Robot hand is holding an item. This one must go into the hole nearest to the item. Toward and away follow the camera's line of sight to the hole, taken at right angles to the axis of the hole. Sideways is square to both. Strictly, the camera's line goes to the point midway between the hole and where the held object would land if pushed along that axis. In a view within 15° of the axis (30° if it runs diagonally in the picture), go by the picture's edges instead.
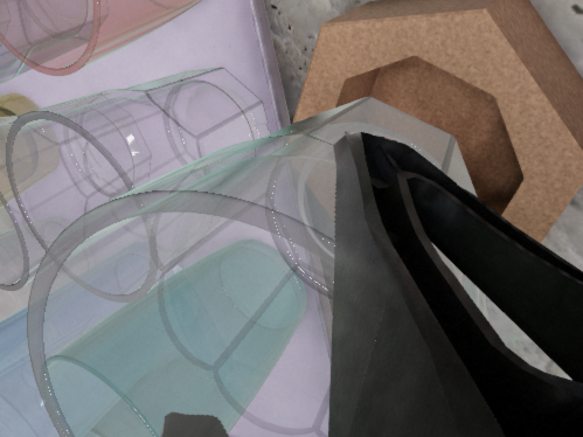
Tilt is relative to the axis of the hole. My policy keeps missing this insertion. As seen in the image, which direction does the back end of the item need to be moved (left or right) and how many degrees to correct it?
Left, 5 degrees
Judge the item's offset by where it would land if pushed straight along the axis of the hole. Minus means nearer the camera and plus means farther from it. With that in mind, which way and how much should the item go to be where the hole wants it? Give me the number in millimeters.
+3.5 mm
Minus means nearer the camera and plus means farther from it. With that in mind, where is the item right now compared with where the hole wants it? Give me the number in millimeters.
-3.5 mm
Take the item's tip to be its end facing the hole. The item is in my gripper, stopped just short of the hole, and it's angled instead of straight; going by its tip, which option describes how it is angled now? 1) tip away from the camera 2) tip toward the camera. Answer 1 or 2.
1
